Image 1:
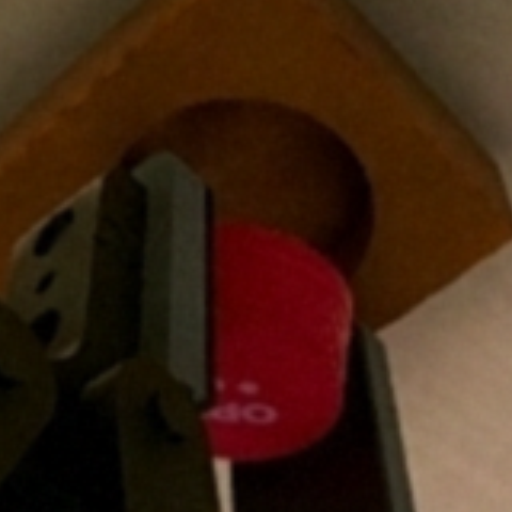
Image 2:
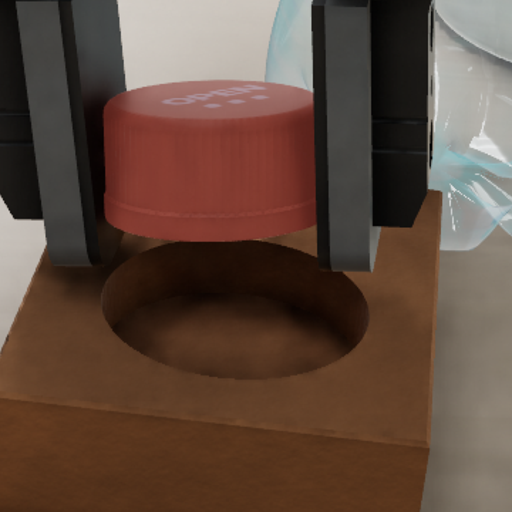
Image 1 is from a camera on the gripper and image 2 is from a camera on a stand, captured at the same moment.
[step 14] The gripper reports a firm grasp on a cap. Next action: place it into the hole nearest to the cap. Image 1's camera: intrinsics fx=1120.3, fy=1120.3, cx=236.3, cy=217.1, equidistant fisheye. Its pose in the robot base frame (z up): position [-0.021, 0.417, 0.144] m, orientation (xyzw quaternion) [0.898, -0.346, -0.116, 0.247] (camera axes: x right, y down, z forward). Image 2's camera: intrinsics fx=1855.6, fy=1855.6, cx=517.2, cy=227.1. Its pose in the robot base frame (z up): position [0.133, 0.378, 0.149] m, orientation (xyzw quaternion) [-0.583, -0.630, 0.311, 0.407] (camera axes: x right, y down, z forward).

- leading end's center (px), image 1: (235, 302)
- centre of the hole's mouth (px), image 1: (240, 218)
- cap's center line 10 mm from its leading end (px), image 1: (225, 367)
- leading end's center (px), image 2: (218, 212)
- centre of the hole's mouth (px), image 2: (236, 304)
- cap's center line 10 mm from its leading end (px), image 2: (216, 136)
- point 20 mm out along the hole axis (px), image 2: (249, 169)
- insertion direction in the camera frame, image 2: [-0.15, 0.87, 0.47]
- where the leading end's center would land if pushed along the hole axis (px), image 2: (212, 286)
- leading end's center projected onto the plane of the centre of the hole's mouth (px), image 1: (239, 252)
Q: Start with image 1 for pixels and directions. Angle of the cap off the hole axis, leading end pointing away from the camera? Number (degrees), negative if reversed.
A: -15
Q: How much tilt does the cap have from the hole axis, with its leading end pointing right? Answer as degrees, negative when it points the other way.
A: 4
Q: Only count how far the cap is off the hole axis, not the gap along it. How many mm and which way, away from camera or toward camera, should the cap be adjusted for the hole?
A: 5.2 mm toward the camera.
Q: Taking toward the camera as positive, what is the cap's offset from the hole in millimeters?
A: -5.2 mm
